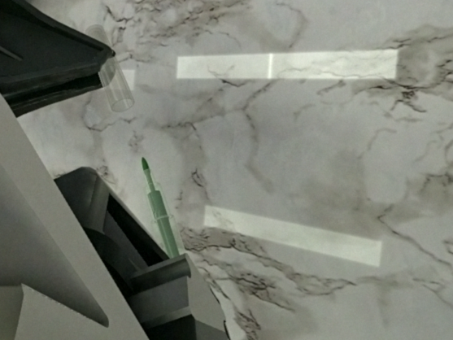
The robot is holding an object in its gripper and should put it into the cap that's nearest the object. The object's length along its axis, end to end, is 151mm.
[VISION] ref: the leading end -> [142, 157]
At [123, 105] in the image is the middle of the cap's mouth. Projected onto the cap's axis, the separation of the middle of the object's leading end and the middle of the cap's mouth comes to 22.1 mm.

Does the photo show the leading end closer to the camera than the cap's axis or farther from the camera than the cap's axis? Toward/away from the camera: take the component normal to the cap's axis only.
farther

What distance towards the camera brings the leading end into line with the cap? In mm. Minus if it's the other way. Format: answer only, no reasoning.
6.5

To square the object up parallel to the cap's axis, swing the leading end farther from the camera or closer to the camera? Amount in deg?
0°

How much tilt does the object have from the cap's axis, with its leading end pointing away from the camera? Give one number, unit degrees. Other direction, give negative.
0

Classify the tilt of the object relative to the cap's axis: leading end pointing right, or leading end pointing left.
right

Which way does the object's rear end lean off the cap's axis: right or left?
left
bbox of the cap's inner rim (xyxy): [113, 99, 132, 111]
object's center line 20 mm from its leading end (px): [156, 202]
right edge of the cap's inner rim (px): [132, 101]
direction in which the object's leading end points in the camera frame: [-0.29, -0.87, 0.39]
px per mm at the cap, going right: 2.4
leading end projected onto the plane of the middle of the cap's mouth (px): [125, 112]
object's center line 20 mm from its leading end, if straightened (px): [160, 201]
